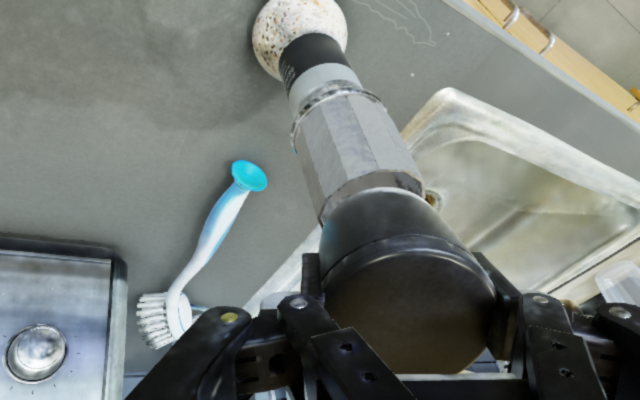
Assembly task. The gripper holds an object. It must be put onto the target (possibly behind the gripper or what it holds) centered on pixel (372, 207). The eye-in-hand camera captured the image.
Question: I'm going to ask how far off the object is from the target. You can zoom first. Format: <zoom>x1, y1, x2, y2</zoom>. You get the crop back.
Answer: <zoom>200, 80, 510, 390</zoom>
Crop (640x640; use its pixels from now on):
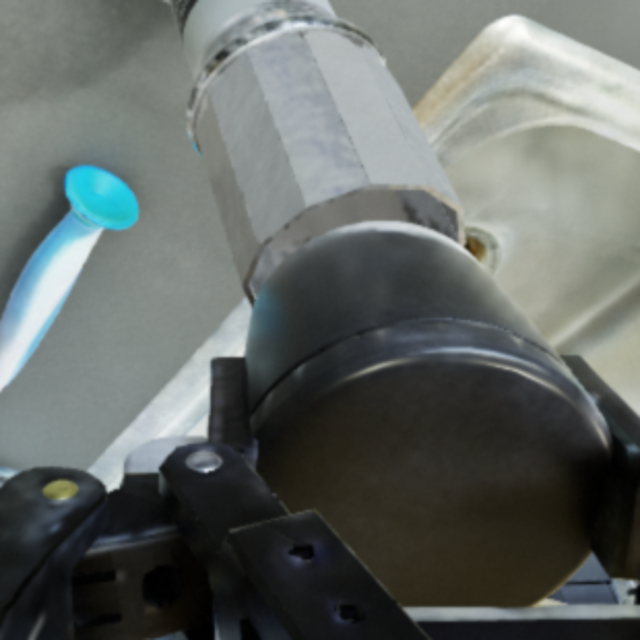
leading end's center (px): (372, 331)
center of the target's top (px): (356, 264)
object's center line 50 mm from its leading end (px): (419, 506)
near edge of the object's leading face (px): (334, 226)
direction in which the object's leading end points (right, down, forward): [-0.02, -0.45, 0.89]
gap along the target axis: 1.59 cm
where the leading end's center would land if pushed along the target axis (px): (347, 270)

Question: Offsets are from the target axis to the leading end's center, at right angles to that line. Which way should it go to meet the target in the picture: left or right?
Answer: Right

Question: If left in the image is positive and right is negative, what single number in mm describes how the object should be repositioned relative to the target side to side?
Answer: -2.1 mm

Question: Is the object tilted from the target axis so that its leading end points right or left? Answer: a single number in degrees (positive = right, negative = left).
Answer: 4

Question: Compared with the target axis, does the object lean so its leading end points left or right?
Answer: right

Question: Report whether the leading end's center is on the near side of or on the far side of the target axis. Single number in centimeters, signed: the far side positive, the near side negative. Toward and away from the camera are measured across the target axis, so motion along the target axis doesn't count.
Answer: 0.10

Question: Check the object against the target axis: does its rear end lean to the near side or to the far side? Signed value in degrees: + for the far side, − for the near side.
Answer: -27
